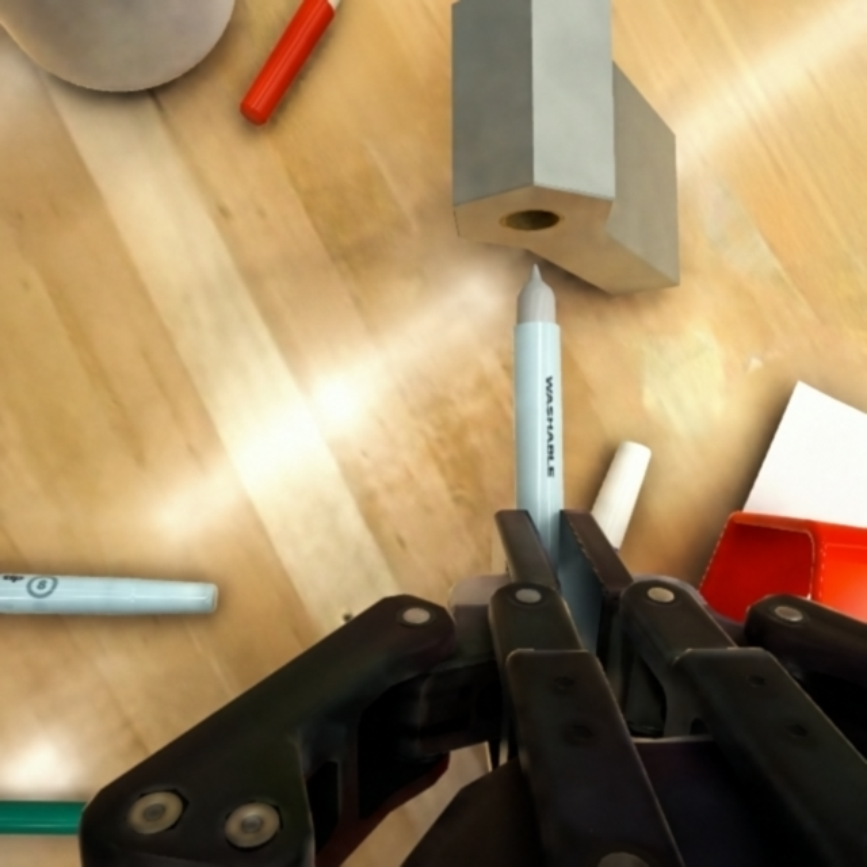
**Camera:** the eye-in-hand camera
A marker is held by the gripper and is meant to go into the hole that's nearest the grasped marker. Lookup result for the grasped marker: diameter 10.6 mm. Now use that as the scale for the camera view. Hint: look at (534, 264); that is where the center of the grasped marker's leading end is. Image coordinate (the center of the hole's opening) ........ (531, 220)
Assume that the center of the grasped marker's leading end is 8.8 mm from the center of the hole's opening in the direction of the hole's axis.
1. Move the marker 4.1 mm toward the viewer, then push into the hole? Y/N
No. Swing the marker's tail end 2 degrees away from the viewer, pivoting on its leading end. Then make that move, and guide it straight in.

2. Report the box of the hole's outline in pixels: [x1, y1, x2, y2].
[503, 210, 559, 230]

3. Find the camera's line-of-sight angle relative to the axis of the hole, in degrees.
69 degrees

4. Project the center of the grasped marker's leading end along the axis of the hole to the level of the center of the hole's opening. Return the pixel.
(534, 227)

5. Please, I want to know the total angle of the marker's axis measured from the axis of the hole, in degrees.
2 degrees
